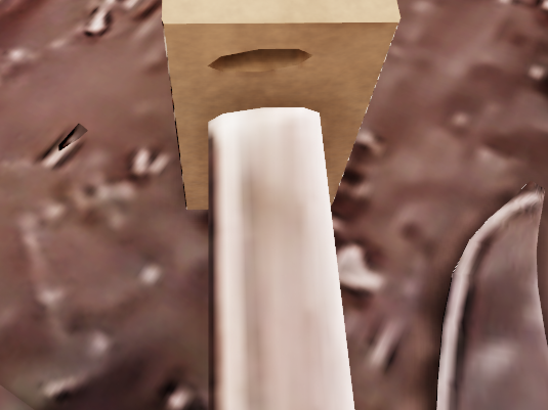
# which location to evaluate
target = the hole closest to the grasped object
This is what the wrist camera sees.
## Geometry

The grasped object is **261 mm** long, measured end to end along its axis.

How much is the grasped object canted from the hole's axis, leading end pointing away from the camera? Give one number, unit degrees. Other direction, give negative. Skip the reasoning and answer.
+2
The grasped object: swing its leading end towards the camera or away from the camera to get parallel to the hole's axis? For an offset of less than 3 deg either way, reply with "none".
none
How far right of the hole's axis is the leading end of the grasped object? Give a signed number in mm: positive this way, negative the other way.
0
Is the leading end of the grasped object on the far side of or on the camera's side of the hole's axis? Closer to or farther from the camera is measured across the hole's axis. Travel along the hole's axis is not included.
Camera's side
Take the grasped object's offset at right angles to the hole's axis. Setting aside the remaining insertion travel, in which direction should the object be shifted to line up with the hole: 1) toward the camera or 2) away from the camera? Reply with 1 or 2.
2
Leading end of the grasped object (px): (263, 117)
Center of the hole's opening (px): (260, 60)
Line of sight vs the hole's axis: 52 deg
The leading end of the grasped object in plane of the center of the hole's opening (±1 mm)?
No
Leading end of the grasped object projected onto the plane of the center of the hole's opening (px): (258, 45)
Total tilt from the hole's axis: 2 deg
